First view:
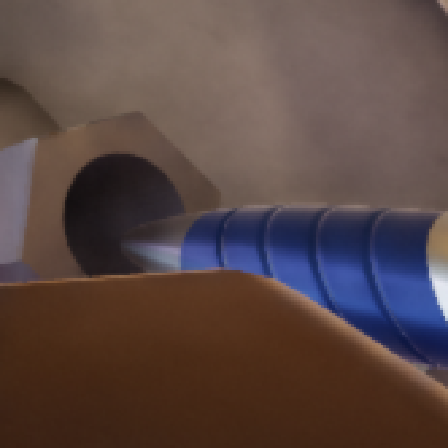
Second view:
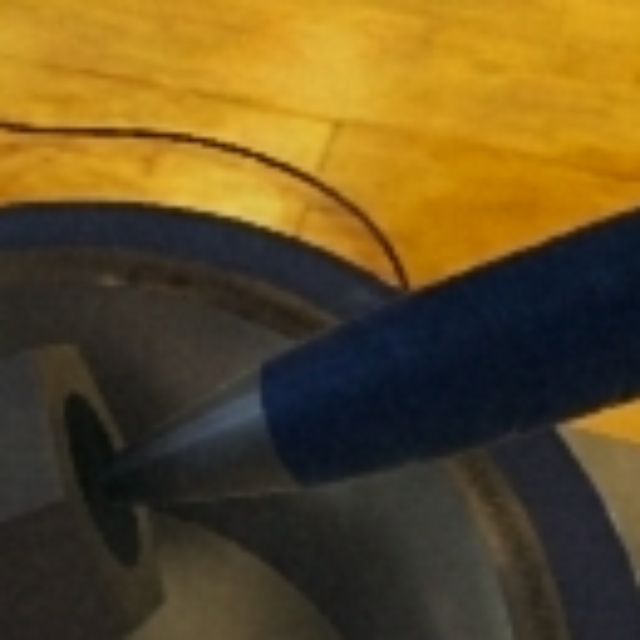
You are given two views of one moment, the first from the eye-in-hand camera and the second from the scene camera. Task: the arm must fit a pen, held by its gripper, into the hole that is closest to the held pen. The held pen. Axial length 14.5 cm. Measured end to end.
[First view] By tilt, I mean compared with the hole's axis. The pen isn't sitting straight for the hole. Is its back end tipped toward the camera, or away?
Toward

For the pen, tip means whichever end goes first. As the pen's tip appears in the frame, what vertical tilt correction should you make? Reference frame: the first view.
Tip tilted down

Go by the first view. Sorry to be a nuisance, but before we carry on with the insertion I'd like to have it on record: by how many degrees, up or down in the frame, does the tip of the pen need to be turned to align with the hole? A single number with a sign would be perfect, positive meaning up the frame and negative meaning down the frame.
-13°

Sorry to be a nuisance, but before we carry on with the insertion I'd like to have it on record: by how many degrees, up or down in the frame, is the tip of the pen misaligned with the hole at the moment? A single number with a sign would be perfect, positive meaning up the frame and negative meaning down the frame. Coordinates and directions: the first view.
+13°

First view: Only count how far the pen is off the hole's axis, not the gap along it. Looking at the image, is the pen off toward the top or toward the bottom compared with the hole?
It's off toward the bottom of the image.
